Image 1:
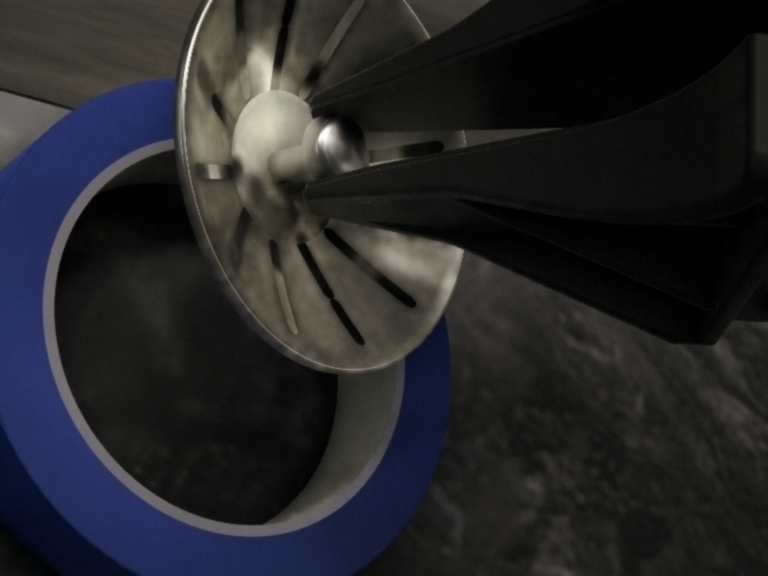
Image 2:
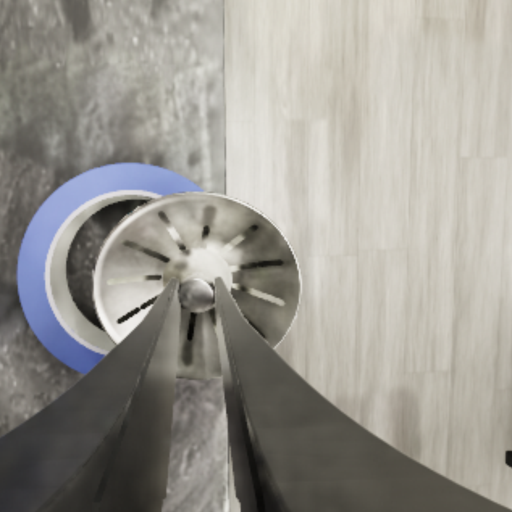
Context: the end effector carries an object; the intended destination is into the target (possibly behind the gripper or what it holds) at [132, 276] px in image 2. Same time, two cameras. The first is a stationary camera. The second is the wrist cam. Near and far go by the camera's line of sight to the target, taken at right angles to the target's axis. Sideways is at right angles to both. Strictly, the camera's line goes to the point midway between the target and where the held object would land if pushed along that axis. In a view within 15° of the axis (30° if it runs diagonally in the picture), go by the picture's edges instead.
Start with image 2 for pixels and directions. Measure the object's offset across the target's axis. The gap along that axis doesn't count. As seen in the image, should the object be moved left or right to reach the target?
Left
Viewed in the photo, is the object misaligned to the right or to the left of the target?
Right
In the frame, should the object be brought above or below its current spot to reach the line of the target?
Below
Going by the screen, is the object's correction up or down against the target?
The correction is down on the screen.
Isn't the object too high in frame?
Yes
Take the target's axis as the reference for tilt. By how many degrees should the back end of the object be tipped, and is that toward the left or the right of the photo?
5°, toward the right.
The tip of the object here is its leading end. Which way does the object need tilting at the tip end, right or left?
Left
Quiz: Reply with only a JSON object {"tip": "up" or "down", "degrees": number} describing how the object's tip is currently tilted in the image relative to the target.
{"tip": "up", "degrees": 16}
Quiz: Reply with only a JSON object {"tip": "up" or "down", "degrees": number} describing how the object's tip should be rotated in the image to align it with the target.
{"tip": "down", "degrees": 16}
